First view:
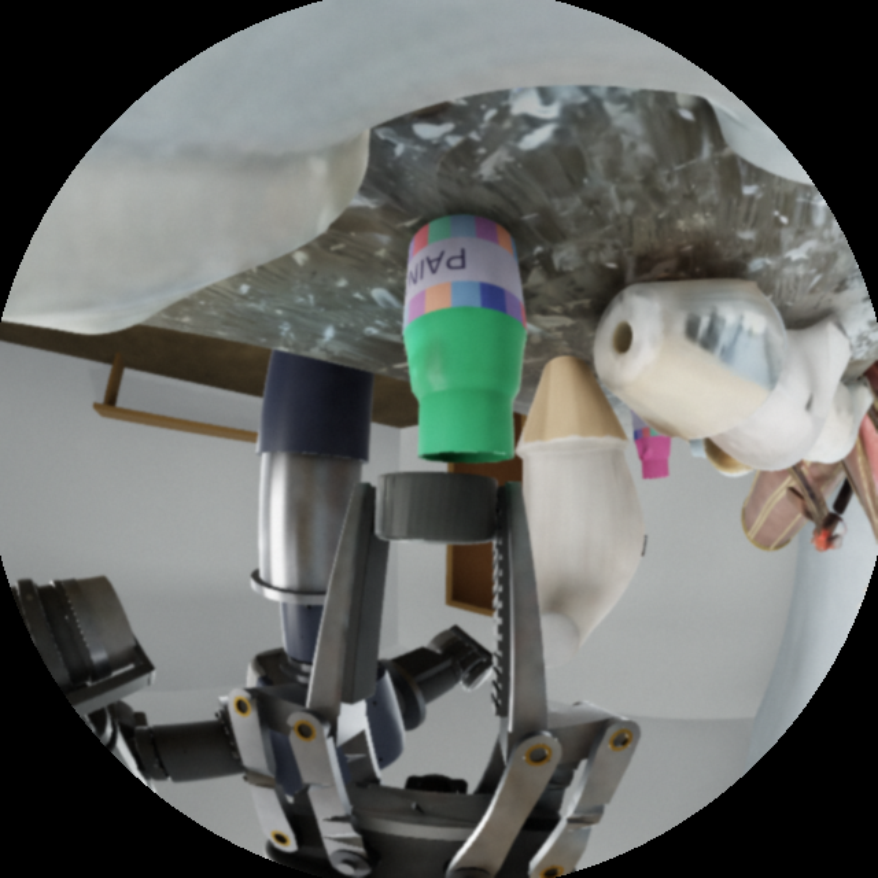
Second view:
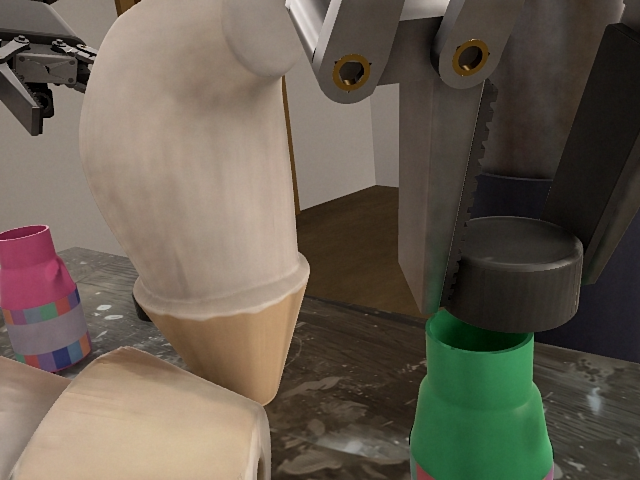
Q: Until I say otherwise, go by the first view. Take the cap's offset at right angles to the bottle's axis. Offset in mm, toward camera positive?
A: -2.2 mm
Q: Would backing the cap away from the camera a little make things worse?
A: Yes
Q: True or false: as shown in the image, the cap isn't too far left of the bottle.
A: False
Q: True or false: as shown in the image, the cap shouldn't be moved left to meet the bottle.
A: True
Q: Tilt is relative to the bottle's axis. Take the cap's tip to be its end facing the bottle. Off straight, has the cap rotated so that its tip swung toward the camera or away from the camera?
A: Away from the camera
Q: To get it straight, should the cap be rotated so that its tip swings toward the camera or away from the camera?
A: Toward the camera
